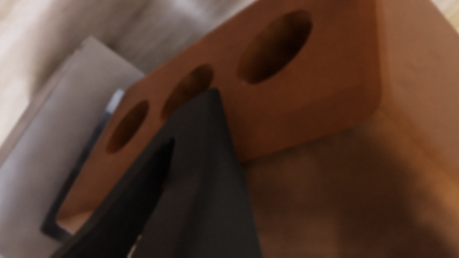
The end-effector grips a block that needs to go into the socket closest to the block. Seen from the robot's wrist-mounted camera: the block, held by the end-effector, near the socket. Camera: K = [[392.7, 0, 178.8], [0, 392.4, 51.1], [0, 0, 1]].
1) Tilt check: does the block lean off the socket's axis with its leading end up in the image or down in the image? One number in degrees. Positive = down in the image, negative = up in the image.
1
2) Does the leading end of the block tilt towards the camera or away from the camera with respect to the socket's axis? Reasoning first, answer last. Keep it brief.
If it were straight, the block would be seen about 28° from end-on
It's seen about 35° from end-on
Its tail end leans 35 - 28 = 7° away from the camera, so its leading end points towards the camera
Final answer: Towards
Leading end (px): (138, 178)
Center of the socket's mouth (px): (131, 180)
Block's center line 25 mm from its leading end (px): (182, 161)
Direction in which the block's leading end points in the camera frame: [-0.61, 0.42, 0.67]
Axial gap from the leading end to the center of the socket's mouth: 5.3 mm
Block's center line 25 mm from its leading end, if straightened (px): (176, 165)
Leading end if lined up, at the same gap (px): (138, 178)
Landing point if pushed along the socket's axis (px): (131, 180)
